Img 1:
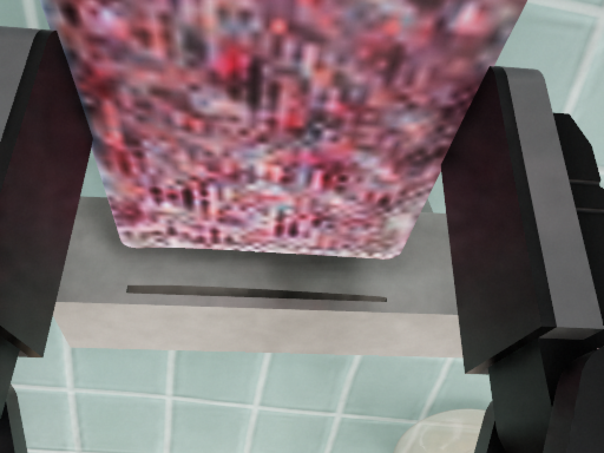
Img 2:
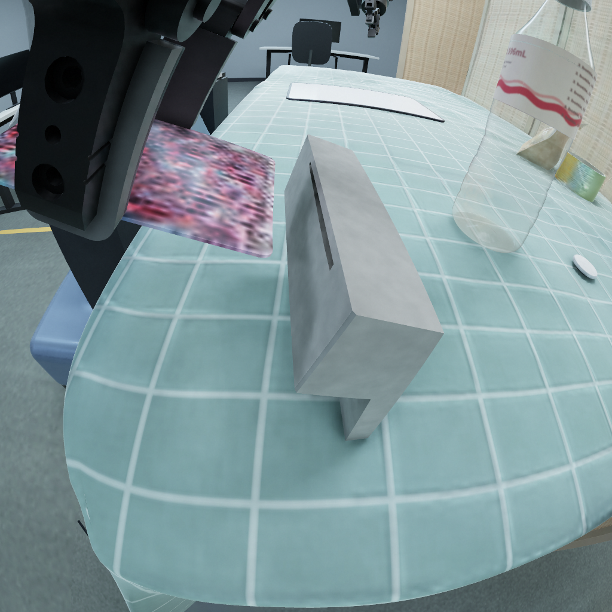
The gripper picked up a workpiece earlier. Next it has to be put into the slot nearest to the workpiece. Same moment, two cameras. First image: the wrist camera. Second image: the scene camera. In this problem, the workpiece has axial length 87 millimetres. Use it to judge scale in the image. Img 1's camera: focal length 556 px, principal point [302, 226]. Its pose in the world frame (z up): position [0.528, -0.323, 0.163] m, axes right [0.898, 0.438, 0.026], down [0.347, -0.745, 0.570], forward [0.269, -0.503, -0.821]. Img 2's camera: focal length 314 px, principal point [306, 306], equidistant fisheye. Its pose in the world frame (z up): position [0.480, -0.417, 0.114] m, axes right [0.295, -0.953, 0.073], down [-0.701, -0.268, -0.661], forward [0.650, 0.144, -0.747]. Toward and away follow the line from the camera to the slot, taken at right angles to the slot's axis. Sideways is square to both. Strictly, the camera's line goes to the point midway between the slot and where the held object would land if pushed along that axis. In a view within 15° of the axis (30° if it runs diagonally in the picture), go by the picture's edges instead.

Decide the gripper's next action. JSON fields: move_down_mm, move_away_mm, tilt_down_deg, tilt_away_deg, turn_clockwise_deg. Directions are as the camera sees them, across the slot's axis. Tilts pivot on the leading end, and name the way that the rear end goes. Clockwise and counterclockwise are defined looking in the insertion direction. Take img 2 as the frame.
{"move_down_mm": -2.3, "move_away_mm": -1.6, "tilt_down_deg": 5, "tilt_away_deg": 2, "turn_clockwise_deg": 0}
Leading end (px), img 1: [263, 251]
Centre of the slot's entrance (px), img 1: [259, 292]
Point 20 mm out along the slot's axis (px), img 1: [261, 239]
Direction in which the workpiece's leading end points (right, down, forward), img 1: [-0.09, 0.54, 0.84]
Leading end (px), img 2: [273, 197]
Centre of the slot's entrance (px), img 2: [317, 202]
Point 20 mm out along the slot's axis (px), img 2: [249, 182]
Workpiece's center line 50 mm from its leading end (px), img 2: [107, 146]
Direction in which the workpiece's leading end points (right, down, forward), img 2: [0.89, 0.26, 0.38]
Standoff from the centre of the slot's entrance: 12.2 mm
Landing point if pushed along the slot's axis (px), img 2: [313, 209]
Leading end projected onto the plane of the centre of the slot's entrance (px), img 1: [261, 282]

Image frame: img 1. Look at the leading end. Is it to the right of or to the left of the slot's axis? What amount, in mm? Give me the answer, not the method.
Right, 0.4 mm
